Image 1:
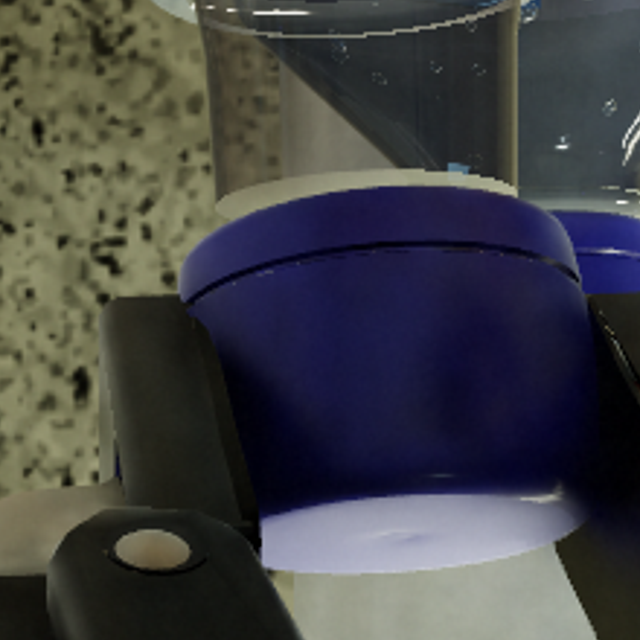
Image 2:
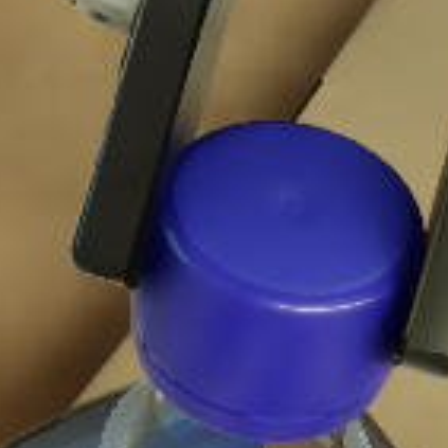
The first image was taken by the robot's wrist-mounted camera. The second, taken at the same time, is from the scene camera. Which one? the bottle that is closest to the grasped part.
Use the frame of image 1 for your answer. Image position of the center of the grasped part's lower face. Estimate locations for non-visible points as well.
[370, 254]

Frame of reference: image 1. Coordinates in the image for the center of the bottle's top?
[364, 203]

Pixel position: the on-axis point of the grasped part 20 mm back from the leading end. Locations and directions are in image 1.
[393, 512]

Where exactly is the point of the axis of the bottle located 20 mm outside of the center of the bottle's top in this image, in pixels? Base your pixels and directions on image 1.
[373, 462]

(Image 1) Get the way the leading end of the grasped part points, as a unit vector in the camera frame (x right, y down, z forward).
[-0.02, -0.95, 0.31]

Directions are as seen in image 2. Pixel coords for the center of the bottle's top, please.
[251, 386]

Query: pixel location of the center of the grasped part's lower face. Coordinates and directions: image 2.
[260, 345]

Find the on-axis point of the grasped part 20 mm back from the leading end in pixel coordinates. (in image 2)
[290, 218]

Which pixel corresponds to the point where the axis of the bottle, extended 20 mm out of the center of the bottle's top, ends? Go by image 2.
[269, 286]

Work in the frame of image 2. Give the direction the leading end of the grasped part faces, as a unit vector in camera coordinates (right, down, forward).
[-0.15, 0.62, 0.77]

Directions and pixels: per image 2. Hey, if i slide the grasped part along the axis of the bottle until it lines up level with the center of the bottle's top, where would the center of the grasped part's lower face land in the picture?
[256, 366]

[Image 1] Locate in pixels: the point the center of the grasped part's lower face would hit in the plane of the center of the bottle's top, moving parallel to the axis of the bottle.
[368, 196]

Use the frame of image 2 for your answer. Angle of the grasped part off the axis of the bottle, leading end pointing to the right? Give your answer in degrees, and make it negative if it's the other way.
-2

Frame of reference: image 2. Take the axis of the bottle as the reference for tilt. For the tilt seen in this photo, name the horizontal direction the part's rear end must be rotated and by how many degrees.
Left, 2°

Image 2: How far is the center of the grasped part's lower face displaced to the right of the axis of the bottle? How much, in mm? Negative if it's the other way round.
0.1

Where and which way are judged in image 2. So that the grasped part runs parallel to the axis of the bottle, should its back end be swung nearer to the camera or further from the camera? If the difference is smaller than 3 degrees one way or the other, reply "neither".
Nearer

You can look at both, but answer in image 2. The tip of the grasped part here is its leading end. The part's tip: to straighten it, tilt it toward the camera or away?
Away, by 10°.

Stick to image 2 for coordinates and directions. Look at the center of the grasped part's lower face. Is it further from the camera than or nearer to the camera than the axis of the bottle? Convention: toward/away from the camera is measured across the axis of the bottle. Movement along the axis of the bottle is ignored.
Further

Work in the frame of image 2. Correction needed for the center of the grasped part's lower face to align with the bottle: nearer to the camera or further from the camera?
Nearer

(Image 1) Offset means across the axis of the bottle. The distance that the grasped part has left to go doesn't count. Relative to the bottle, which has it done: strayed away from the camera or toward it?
toward

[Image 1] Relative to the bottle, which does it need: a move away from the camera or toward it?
away

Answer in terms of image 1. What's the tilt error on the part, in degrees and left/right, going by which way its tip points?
3° left

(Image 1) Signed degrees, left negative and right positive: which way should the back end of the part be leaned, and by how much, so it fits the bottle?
-3°

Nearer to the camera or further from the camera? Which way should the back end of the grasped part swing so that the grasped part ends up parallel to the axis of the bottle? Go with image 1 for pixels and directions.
Further

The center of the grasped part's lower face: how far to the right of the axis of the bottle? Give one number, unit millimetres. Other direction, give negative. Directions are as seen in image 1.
0.3
